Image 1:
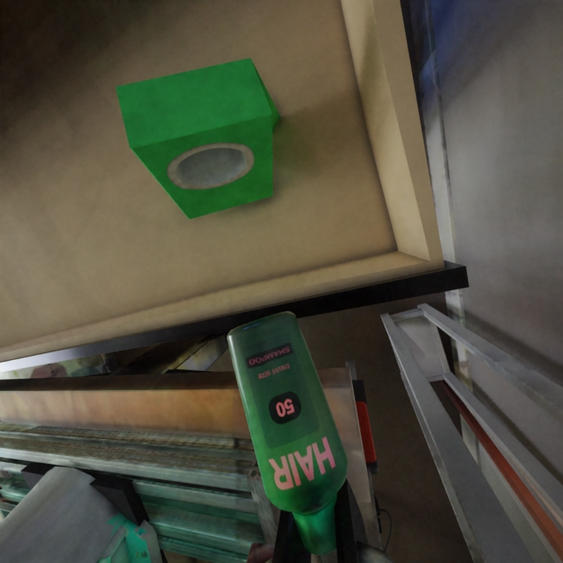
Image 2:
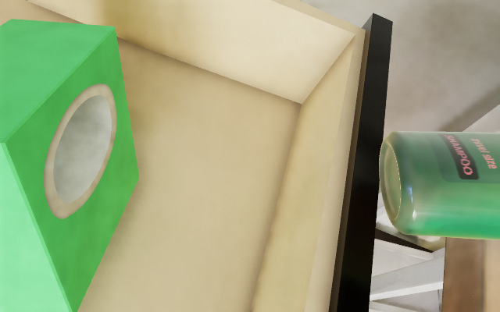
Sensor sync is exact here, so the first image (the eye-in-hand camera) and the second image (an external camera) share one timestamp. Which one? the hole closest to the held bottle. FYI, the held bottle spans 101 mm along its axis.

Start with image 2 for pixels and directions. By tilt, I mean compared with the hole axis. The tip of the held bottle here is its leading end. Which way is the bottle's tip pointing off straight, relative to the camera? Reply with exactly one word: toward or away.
away
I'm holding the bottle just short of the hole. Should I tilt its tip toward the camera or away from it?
Toward the camera.
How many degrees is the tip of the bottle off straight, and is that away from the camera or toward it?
3°, away from the camera
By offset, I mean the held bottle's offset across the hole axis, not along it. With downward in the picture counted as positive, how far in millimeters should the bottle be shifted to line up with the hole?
-2.5 mm
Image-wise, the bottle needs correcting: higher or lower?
Higher
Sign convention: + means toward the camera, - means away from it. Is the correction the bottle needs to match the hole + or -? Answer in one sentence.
The correction is +.
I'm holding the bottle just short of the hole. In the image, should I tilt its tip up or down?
Up
